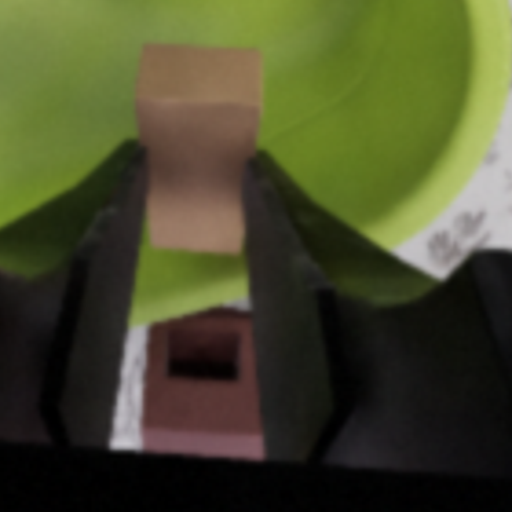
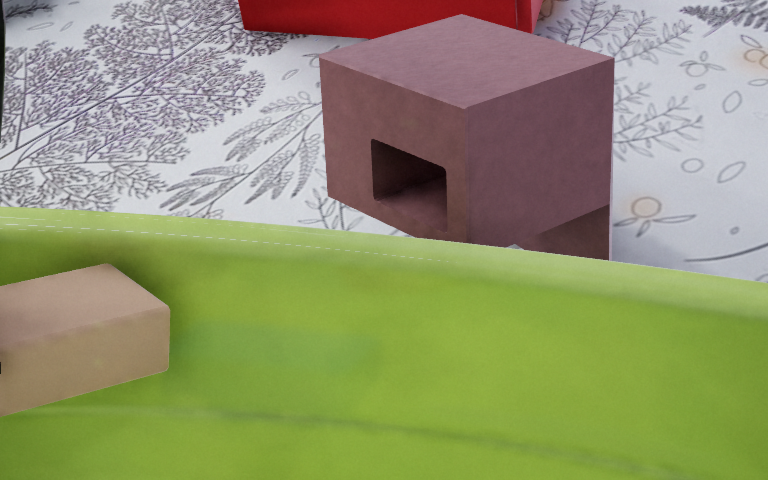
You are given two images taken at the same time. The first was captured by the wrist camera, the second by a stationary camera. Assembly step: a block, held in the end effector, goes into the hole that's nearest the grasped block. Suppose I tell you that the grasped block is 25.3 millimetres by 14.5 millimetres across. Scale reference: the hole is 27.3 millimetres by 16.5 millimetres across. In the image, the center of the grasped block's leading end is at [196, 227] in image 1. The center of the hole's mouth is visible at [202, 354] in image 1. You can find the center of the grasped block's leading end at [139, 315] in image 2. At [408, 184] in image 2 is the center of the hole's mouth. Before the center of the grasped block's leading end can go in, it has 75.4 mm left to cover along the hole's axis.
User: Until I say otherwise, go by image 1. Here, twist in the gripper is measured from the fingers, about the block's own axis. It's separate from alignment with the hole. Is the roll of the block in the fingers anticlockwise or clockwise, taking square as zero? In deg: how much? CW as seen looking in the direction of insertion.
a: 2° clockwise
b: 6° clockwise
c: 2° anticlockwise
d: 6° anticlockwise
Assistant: a
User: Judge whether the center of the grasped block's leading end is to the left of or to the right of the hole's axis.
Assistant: left
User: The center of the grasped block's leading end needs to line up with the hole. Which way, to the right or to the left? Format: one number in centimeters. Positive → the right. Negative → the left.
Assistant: 0.3
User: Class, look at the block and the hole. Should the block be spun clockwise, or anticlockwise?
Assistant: anticlockwise
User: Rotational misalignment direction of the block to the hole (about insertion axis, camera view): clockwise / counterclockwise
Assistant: clockwise
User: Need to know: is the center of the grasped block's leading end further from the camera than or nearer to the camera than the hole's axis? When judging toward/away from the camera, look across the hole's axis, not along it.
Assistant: further
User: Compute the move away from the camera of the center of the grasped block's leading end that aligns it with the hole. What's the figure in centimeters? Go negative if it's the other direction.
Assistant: -0.5
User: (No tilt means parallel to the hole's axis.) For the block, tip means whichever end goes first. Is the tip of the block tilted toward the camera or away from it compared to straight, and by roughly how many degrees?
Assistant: Away from the camera, 7°
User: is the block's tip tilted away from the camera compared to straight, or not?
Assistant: yes
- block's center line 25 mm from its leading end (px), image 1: [197, 187]
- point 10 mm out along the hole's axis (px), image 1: [203, 342]
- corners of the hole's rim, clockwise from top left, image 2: [370, 137], [446, 168], [447, 234], [373, 200]
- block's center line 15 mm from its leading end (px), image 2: [73, 331]
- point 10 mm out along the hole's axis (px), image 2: [375, 196]
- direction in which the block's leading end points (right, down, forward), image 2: [0.77, -0.18, 0.61]
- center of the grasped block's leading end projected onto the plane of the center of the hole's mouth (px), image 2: [417, 209]
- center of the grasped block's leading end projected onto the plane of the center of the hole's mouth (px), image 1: [194, 338]
